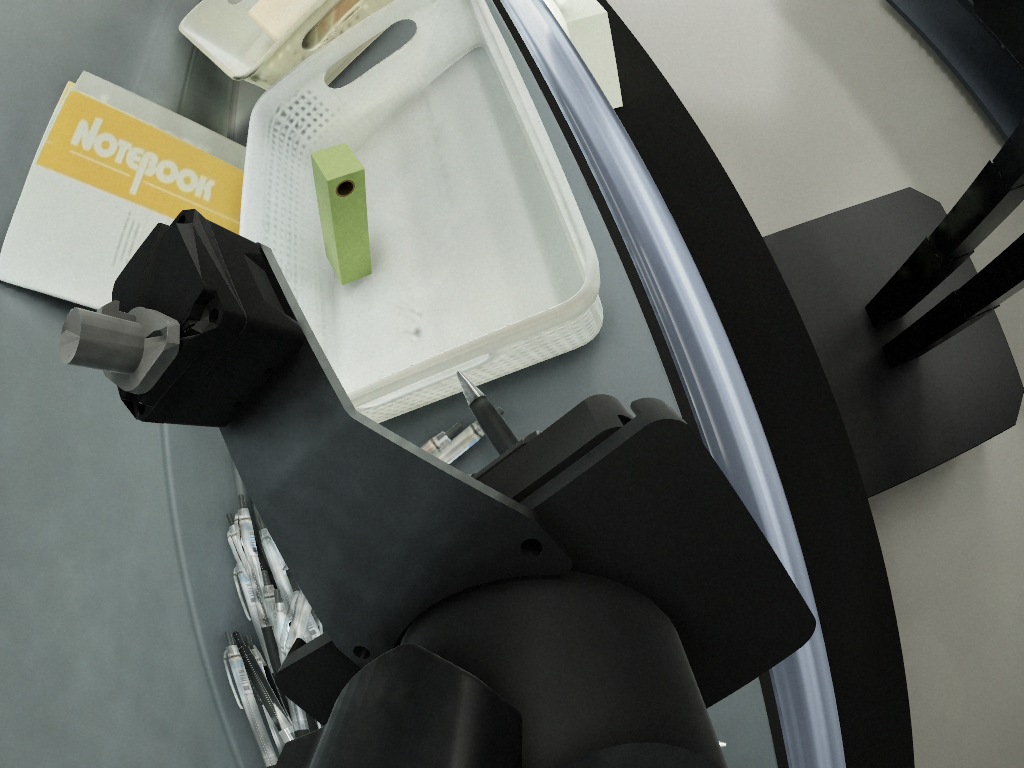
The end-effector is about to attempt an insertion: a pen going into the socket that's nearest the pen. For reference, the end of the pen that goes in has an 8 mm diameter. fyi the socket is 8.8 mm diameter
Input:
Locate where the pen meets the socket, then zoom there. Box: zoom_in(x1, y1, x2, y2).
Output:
zoom_in(220, 150, 600, 530)
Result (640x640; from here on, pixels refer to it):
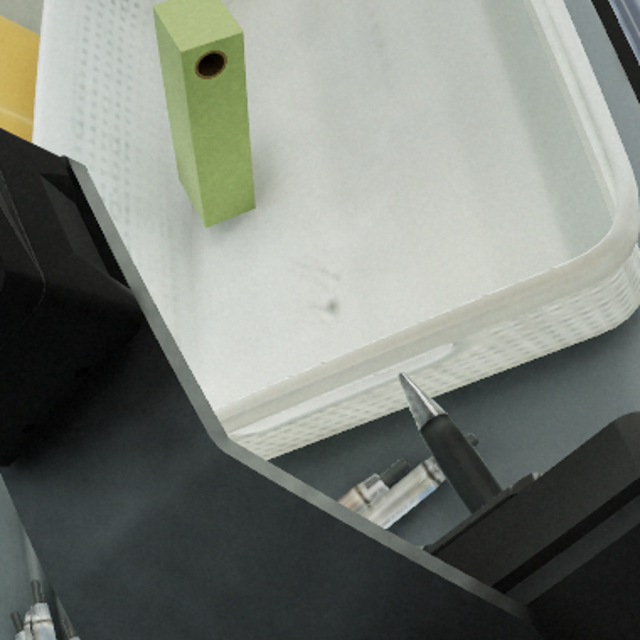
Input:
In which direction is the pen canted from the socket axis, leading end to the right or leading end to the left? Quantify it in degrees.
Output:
0°
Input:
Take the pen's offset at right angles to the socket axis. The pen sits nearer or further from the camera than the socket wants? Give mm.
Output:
Further, 1.9 mm.
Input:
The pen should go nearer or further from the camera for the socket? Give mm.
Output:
Nearer, 1.9 mm.
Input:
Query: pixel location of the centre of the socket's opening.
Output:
[211, 64]
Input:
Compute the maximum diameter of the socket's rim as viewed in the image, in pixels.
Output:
29
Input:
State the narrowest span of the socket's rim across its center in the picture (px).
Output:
21
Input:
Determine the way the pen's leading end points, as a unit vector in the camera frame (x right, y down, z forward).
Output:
[-0.55, -0.77, 0.33]
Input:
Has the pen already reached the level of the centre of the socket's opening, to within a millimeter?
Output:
no
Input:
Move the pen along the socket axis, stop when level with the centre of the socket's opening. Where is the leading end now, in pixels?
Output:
[205, 73]
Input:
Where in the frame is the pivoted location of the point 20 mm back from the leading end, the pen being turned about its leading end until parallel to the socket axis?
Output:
[445, 440]
